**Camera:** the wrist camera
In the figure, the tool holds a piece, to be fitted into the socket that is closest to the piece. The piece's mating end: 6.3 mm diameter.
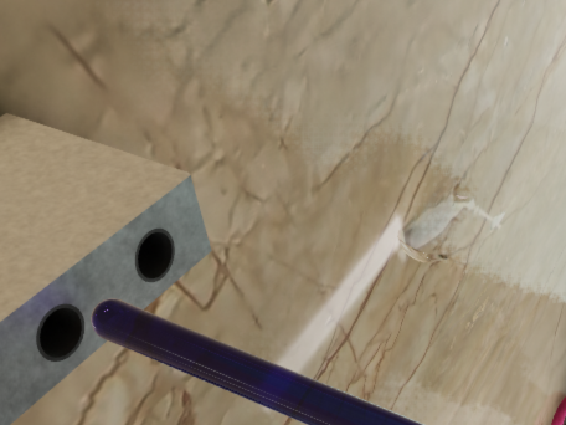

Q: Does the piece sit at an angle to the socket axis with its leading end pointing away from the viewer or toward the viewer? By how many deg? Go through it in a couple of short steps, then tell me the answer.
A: Leading end at (98, 313)
30 mm back along its center line: (263, 382)
If it were straight, that would be at (263, 378)
The difference has a component of 1.3 px away from the viewer
At about 3.84 px/mm, that's 1.3 / 3.84 = 0.3 mm
Its rear end leans asin(0.3 / 30) = 1° that way, so its leading end points toward the viewer
Answer: 1° toward
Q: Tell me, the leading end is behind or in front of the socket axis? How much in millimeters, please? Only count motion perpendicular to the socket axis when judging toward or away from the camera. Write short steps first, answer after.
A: Leading end at (98, 313), socket at (61, 332)
Gap along the axis ≈ 2.3 mm
Pushed straight in, it lands at (86, 309)
Its miss has a component of 14.1 px away from the viewer
Scale that way ≈ 5.03 px/mm
Offset = 14.1 / 5.03 = 2.8 mm
Answer: 2.8 mm behind
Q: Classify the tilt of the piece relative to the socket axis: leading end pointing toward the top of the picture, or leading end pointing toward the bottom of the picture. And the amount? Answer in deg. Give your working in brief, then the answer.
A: Leading end at (98, 313)
30 mm back along its center line: (263, 382)
If it were straight, that would be at (263, 378)
The difference has a component of 3.8 px toward the bottom of the picture
At about 7.06 px/mm, that's 3.8 / 7.06 = 0.5 mm
Its rear end leans asin(0.5 / 30) = 1° that way, so its leading end points toward the top of the picture
Answer: 1° up
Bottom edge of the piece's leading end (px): (90, 330)
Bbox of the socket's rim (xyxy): [39, 307, 81, 357]
